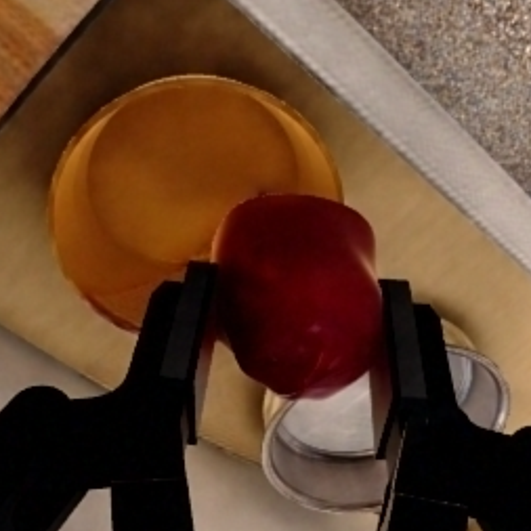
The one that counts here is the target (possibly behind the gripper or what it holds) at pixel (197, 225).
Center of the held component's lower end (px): x=291, y=254
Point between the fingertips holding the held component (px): x=295, y=316
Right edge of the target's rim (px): x=336, y=190
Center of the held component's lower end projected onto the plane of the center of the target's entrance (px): x=279, y=221

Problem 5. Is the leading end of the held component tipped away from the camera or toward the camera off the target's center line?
Toward

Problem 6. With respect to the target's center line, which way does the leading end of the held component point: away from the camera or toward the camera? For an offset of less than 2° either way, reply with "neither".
Toward

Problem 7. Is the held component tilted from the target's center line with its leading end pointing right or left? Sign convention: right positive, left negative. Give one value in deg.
7.1

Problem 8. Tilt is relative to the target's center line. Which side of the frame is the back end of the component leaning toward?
Left

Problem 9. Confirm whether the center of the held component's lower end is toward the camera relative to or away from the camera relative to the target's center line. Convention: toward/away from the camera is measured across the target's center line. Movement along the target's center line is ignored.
Away

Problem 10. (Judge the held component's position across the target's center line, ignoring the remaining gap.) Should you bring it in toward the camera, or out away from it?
In toward the camera
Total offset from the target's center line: 23 mm
